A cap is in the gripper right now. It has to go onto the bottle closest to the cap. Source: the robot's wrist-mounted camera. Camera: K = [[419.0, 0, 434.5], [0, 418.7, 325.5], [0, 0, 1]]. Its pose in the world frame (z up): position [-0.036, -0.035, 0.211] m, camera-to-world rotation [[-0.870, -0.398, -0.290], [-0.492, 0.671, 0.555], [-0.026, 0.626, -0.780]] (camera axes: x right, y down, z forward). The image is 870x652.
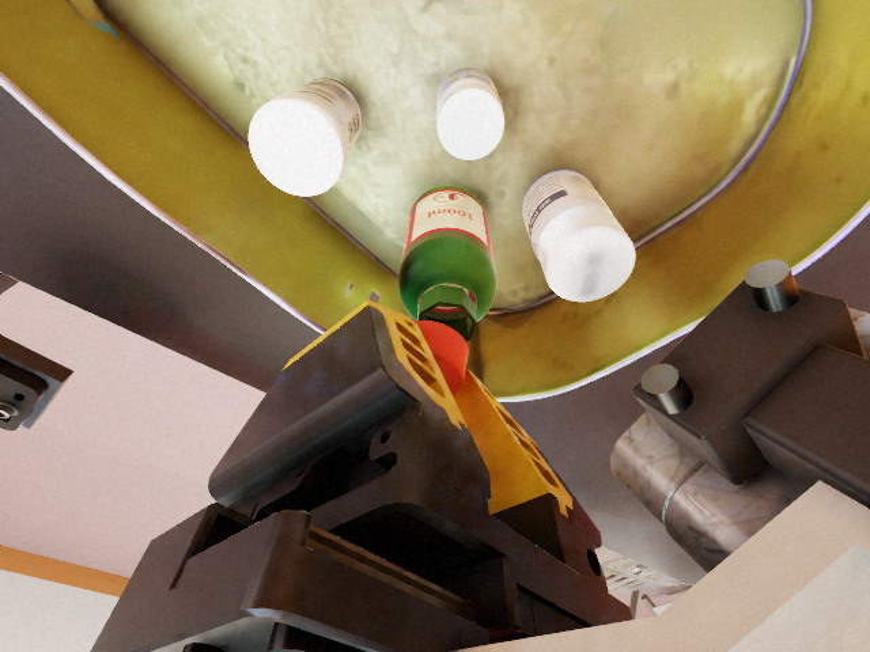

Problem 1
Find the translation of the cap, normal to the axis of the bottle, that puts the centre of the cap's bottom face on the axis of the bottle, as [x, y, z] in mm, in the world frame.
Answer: [-1.8, -7.3, 0.0]
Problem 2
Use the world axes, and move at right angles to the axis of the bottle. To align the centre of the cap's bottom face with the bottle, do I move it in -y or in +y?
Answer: -y
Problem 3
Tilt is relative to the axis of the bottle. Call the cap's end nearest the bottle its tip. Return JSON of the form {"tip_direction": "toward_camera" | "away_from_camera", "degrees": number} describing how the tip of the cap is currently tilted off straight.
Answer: {"tip_direction": "toward_camera", "degrees": 8}
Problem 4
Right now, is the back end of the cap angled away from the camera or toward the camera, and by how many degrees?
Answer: Away from the camera, 8 degrees
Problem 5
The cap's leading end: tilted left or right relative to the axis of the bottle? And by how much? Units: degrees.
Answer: right, 9 degrees
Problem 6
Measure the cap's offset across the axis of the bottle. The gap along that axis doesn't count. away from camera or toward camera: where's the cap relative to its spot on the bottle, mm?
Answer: away from camera, 5.6 mm
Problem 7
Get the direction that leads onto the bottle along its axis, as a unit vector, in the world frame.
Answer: [0.00, 0.00, -1.00]
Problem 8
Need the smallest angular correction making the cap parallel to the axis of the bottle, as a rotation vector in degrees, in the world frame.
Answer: [11, -4, 0]
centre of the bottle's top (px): [445, 326]
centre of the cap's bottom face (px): [430, 346]
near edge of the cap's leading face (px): [430, 319]
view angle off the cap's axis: 50 degrees
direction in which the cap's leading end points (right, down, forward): [0.19, -0.71, 0.68]
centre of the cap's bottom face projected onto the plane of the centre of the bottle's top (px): [431, 337]
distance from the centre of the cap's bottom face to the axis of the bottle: 7.5 mm
